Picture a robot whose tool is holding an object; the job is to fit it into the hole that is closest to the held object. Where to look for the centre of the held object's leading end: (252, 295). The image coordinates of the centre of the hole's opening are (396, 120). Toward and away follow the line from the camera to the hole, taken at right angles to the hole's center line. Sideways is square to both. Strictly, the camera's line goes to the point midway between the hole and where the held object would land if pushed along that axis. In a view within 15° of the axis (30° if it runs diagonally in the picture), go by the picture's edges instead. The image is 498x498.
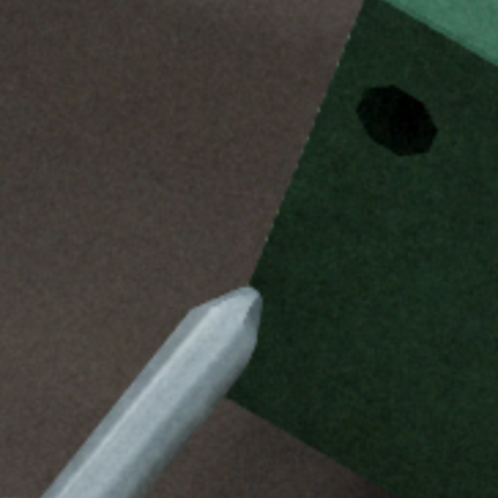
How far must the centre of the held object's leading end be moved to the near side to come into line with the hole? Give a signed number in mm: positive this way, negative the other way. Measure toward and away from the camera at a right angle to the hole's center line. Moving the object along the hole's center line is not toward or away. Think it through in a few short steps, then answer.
Leading end at (252, 295), hole at (396, 120)
Gap along the axis ≈ 32.2 mm
Pushed straight in, it lands at (396, 100)
Its miss has a component of 16.3 px to the near side
Scale that way ≈ 6.67 px/mm
Offset = 16.3 / 6.67 = 2.4 mm
Answer: -2.4
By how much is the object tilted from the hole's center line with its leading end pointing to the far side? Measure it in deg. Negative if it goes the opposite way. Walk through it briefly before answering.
Leading end at (252, 295)
20 mm back along its center line: (154, 420)
If it were straight, that would be at (151, 431)
The difference has a component of 9.8 px to the near side
At about 6.56 px/mm, that's 9.8 / 6.56 = 1.5 mm
Its rear end leans asin(1.5 / 20) = 4° that way, so its leading end points to the far side
Answer: 4
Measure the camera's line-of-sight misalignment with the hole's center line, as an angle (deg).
47 deg
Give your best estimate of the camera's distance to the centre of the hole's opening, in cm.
34.4 cm
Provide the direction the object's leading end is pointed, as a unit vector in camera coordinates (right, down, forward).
[0.36, -0.56, 0.74]
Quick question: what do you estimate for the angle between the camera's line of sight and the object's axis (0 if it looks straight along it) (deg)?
46 deg
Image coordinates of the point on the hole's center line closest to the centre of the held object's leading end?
(253, 316)
